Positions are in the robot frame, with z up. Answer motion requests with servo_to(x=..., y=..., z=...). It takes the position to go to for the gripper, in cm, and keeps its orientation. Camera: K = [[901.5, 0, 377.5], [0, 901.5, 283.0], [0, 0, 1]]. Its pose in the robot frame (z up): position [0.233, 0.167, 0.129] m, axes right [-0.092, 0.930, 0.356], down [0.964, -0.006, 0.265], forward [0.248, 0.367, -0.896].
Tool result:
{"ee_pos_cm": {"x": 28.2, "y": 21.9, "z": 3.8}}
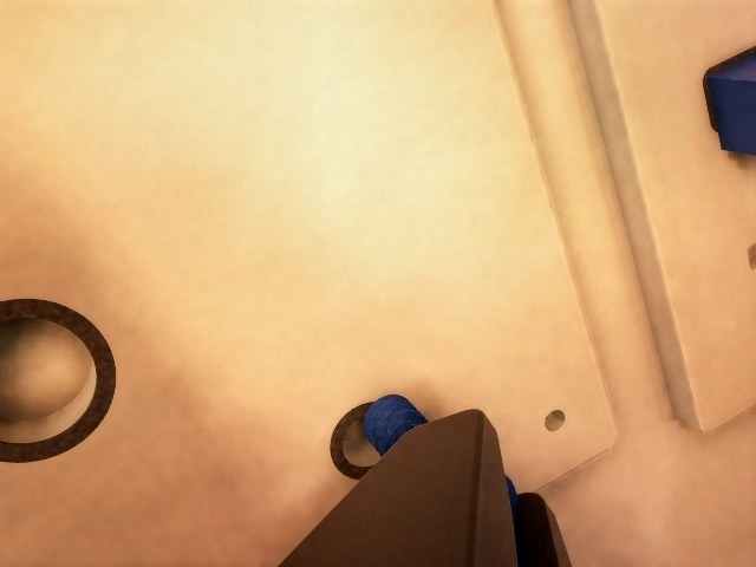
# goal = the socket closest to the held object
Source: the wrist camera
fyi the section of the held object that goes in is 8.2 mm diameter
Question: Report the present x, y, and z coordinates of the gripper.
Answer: {"x": 28.2, "y": 21.9, "z": 3.8}
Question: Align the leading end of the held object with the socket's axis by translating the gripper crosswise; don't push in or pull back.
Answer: servo_to(x=28.6, y=21.7, z=3.8)
